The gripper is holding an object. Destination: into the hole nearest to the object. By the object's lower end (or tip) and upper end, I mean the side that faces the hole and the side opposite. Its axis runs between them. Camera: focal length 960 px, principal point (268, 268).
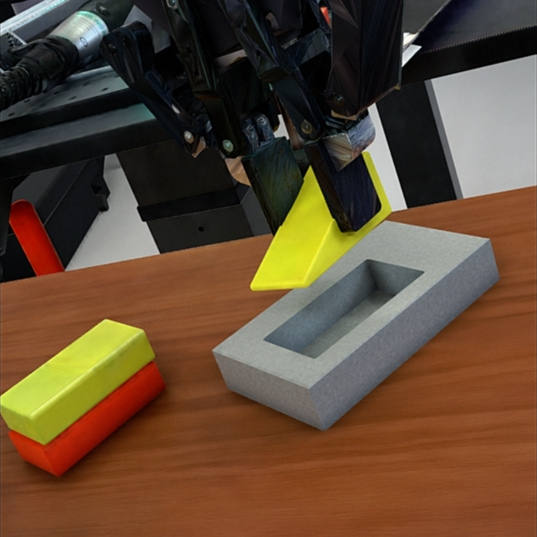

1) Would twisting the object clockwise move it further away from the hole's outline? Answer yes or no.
No
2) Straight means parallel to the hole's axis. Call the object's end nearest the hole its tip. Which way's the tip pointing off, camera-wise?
Toward the camera.
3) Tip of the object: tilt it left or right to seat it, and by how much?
Left by 4.4°
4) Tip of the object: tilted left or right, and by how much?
Right by 4.4°
